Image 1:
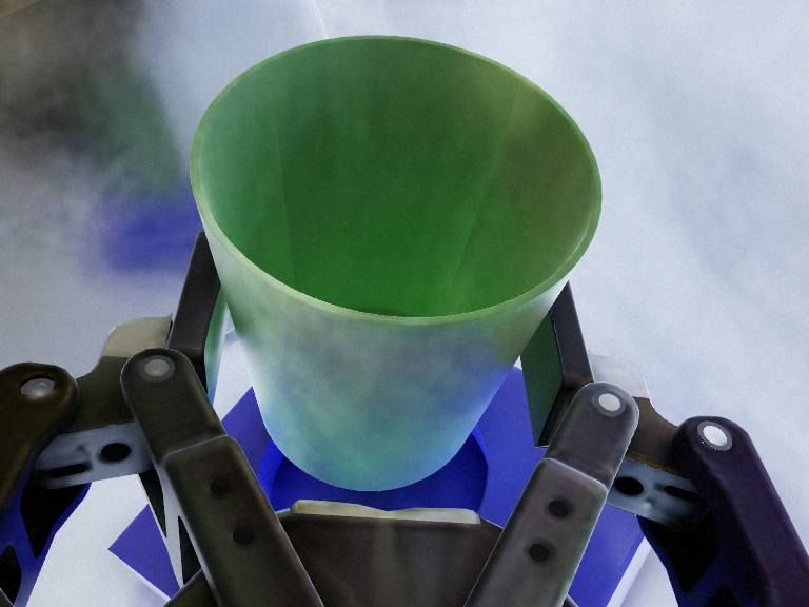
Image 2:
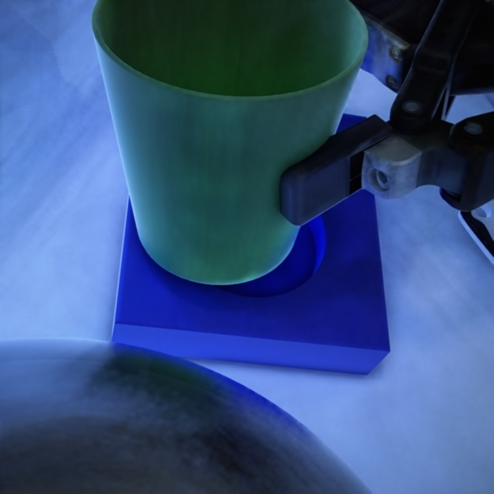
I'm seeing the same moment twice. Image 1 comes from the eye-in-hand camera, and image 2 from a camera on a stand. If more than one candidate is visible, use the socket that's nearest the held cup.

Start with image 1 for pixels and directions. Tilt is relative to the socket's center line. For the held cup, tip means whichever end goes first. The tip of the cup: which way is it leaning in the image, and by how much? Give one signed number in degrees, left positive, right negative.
13.6°

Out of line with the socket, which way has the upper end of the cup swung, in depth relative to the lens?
Toward the lens

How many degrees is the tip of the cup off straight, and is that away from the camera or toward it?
5.2°, away from the camera

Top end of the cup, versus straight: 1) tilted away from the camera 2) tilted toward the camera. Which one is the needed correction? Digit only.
1

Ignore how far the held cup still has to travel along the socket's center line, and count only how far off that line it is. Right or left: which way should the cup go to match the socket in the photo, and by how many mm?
Left, 6.0 mm

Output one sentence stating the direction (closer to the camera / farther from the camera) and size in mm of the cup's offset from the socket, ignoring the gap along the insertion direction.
The cup is 15.9 mm farther from the camera.

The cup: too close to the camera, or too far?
Too far
